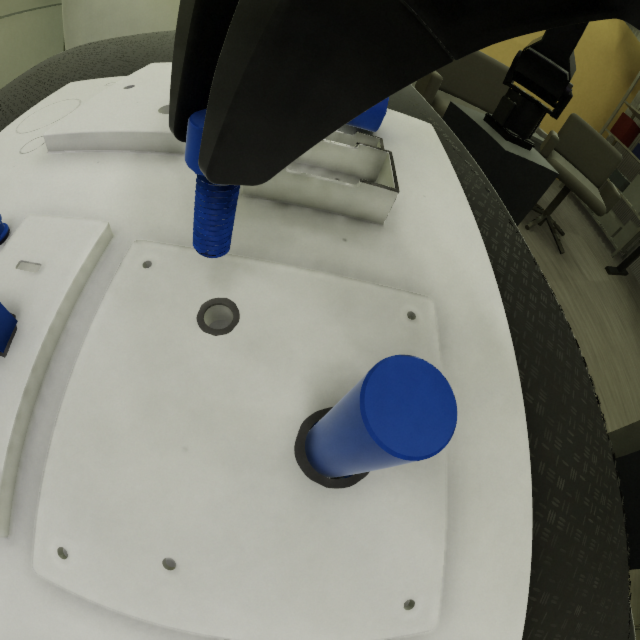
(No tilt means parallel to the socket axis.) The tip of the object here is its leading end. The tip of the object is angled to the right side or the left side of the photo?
It is angled to the left side.

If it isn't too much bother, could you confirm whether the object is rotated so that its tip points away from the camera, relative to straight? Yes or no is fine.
No

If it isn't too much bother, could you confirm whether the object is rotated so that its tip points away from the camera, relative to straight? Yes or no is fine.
No
